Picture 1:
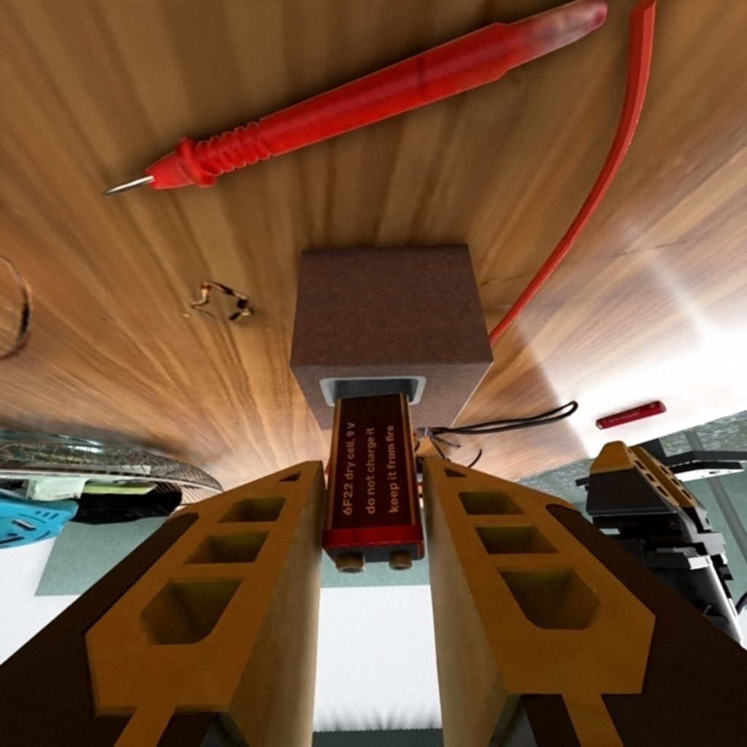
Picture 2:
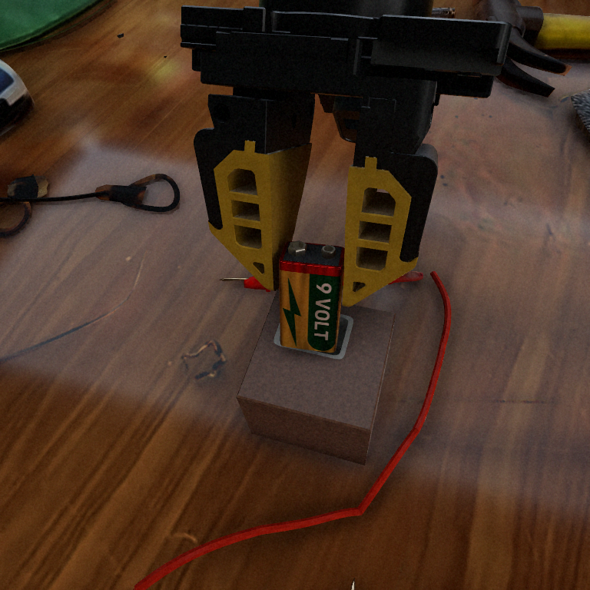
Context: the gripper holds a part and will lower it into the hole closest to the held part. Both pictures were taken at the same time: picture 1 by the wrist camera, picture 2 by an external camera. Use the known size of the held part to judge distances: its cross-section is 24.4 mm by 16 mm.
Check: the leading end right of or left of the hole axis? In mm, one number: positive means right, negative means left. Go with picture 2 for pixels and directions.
-2
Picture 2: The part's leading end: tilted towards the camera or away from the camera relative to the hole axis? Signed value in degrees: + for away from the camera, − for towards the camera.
-16
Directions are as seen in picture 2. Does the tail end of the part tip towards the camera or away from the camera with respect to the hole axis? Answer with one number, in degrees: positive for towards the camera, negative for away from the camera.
-16
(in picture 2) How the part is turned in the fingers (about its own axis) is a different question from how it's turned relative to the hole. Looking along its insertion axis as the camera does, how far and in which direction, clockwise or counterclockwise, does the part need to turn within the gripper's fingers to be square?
It needs to turn 7° clockwise in the fingers.
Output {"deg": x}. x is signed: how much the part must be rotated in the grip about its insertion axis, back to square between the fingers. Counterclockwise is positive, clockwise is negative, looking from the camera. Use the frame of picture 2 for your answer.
{"deg": -7}
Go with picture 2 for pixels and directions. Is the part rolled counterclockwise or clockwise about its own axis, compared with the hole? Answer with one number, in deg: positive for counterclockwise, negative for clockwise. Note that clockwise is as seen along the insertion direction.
7
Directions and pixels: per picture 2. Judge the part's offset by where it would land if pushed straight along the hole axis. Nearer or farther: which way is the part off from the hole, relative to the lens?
Nearer
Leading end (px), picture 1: (373, 408)
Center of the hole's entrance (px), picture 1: (373, 392)
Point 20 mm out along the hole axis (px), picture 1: (374, 453)
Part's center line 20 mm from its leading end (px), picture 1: (374, 461)
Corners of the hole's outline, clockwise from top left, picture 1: (325, 380), (419, 378), (413, 403), (333, 405)
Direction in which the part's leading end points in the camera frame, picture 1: [-0.01, -0.72, 0.70]
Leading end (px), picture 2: (309, 338)
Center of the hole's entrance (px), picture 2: (313, 330)
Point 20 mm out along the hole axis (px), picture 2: (312, 306)
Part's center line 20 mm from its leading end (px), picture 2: (311, 303)
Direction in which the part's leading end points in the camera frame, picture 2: [-0.01, 0.78, 0.63]
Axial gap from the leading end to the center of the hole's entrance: 3 mm
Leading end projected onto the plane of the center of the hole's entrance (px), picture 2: (310, 341)
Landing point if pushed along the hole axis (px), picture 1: (373, 399)
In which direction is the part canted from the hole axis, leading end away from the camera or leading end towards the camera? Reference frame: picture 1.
Away
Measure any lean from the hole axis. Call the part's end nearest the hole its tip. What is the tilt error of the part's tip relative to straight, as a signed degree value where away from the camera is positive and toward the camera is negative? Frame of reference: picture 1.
+17°
